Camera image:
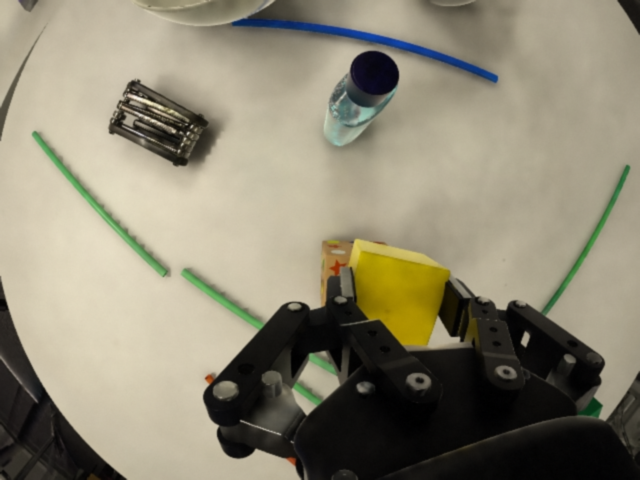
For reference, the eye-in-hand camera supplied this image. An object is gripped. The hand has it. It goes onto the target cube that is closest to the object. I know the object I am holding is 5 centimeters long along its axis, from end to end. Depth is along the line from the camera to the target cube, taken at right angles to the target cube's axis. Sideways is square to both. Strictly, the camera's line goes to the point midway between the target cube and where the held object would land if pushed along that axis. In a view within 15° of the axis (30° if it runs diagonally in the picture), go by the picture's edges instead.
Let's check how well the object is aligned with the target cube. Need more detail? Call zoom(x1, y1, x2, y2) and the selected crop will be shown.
zoom(280, 180, 490, 390)
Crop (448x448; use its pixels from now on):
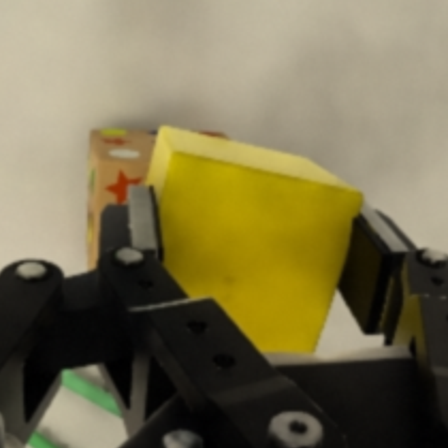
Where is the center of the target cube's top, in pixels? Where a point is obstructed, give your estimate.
(174, 243)
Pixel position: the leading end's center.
(216, 216)
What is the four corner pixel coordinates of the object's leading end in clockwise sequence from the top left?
(159, 123), (309, 158), (267, 300), (123, 272)
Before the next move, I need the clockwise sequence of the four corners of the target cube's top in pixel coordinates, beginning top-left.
(97, 160), (263, 168), (241, 316), (87, 313)
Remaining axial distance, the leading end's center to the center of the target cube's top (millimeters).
4.6 mm
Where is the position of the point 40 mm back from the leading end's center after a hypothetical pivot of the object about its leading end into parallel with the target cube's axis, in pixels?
(249, 267)
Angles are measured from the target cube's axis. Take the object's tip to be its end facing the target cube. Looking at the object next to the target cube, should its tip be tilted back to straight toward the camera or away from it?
Its tip should be tilted back toward the camera.
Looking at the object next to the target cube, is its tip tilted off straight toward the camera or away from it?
Its tip is tilted off away from the camera.
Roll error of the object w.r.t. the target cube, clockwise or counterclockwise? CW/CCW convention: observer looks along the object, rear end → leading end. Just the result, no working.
clockwise
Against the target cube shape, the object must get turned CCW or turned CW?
CCW
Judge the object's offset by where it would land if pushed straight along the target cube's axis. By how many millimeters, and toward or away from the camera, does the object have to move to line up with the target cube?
3.6 mm away from the camera.
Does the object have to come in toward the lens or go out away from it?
out
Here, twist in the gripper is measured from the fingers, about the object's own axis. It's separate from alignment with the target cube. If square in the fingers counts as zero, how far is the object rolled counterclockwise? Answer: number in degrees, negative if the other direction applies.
-11
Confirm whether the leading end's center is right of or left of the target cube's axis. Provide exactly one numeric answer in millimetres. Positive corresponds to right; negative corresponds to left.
16.0
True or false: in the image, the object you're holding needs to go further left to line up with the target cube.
True
